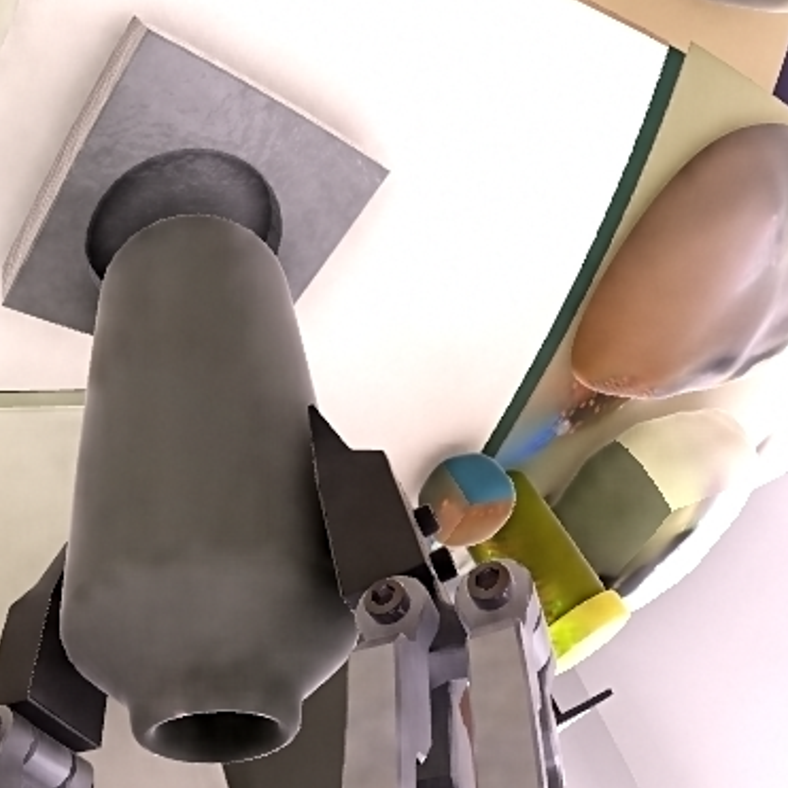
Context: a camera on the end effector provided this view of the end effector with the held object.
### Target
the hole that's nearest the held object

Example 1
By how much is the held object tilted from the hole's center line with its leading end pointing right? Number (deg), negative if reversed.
+9
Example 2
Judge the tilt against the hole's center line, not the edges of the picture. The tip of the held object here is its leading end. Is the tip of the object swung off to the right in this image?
Yes.
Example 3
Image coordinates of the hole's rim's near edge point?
[149, 157]
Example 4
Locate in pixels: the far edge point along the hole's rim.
[217, 315]
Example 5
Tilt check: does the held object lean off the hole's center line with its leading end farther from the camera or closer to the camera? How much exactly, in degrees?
farther, 11°
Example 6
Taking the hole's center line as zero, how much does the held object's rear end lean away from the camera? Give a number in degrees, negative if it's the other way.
-11
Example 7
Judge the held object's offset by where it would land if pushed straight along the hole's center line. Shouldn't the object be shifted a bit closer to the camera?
Yes
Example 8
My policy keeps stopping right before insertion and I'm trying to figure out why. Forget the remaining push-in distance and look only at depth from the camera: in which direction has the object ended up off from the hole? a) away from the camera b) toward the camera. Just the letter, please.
a
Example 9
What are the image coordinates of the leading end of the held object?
[194, 299]
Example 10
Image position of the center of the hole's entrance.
[186, 242]
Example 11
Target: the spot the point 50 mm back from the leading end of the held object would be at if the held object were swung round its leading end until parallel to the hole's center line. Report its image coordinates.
[237, 402]
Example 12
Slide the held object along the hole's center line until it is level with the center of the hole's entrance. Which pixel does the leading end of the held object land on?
[187, 283]
